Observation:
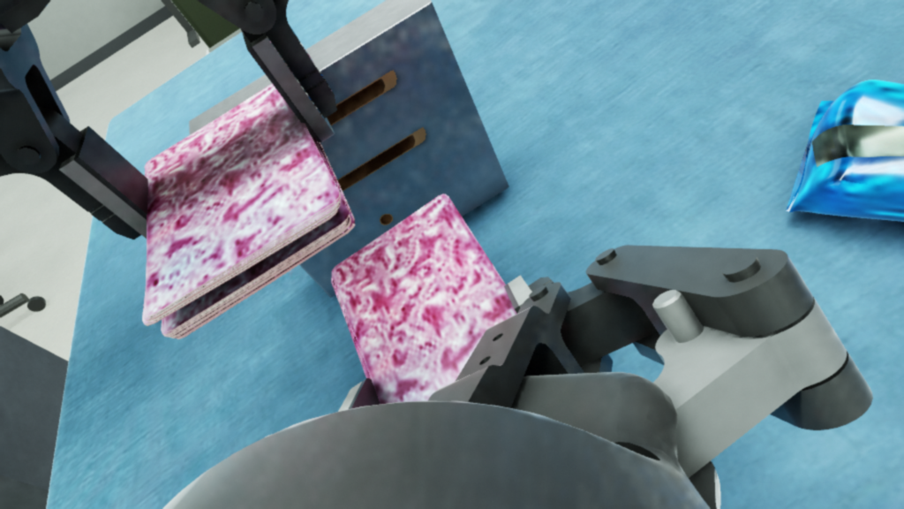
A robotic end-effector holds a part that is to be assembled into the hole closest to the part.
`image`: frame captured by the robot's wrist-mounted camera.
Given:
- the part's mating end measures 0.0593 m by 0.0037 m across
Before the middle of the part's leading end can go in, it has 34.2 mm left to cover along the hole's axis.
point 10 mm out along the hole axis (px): (361, 186)
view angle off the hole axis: 31°
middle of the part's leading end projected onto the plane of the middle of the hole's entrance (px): (365, 192)
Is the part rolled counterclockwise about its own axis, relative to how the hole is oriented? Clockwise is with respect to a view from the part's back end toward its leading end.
yes
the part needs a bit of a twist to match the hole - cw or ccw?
cw
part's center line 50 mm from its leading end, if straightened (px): (428, 316)
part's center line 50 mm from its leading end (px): (433, 330)
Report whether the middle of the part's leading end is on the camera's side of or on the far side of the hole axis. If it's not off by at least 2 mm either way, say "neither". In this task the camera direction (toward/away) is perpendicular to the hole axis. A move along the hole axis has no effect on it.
far side
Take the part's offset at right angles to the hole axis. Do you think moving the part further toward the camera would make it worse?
No
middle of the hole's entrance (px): (356, 175)
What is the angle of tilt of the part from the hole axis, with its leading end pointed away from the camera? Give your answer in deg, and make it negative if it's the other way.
-10
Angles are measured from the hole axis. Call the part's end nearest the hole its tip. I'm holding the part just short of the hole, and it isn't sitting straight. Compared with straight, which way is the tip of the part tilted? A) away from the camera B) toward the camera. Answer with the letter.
B
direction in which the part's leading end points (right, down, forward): [-0.40, -0.69, 0.60]
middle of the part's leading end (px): (386, 234)
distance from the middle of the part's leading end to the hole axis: 10 mm
